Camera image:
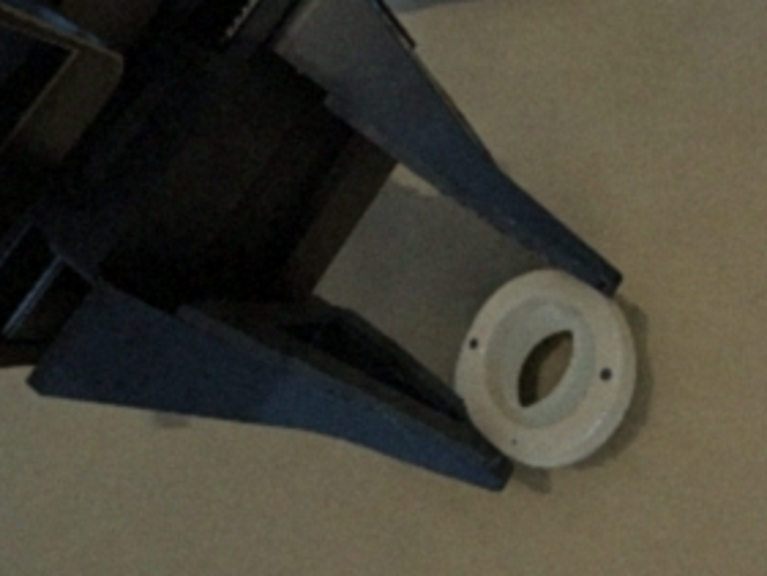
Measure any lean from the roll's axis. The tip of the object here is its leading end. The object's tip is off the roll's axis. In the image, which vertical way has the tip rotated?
Up
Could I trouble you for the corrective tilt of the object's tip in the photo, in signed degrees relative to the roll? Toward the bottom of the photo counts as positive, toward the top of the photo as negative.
+8°
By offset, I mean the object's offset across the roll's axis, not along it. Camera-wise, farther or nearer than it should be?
Nearer
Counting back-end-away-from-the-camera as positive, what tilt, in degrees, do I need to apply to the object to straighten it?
9 degrees
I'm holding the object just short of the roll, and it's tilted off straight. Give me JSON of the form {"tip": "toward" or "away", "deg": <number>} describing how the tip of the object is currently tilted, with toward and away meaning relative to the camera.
{"tip": "away", "deg": 9}
